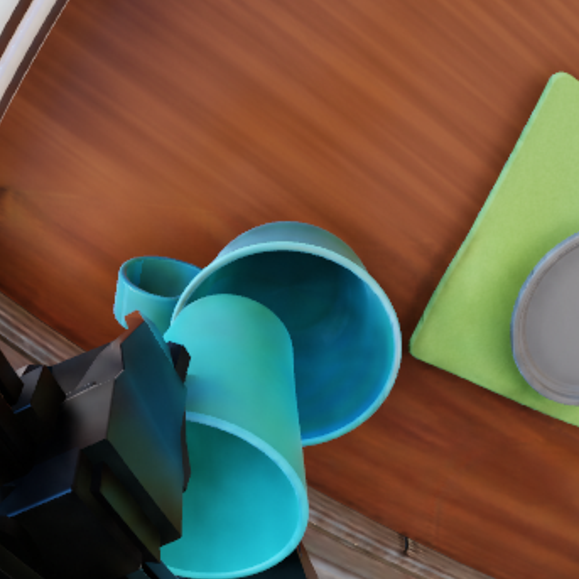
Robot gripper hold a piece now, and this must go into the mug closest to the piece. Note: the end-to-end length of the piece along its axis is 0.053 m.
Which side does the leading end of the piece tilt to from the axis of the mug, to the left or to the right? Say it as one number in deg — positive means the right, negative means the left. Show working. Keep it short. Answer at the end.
Leading end at [230, 348]
50 mm back along its center line: [190, 494]
If it were straight, that would be at [201, 483]
The difference has a component of 10.0 px to the left
At about 5.72 px/mm, that's 10.0 / 5.72 = 1.7 mm
Its tail end leans asin(1.7 / 50) = 2° that way, so its leading end points to the right
So: 2
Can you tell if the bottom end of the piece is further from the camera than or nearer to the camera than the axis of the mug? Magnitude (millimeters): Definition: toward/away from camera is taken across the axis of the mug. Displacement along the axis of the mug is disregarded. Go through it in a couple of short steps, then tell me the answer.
Leading end at [230, 348], mug at [284, 354]
Gap along the axis ≈ 4.1 mm
Pushed straight in, it lands at [232, 340]
Its miss has a component of 6.8 px nearer to the camera
Scale that way ≈ 3.56 px/mm
Offset = 6.8 / 3.56 = 1.9 mm
So: Nearer, 1.9 mm
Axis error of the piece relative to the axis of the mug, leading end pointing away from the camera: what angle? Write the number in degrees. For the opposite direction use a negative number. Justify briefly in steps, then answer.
If it were straight, the piece would be seen about 29° from end-on
It's seen about 33° from end-on
Its tail end leans 33 - 29 = 4° further from the camera, so its leading end points nearer to the camera
So: -4
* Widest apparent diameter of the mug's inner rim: 219 px
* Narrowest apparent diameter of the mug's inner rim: 191 px
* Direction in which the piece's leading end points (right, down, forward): [0.01, -0.38, 0.92]
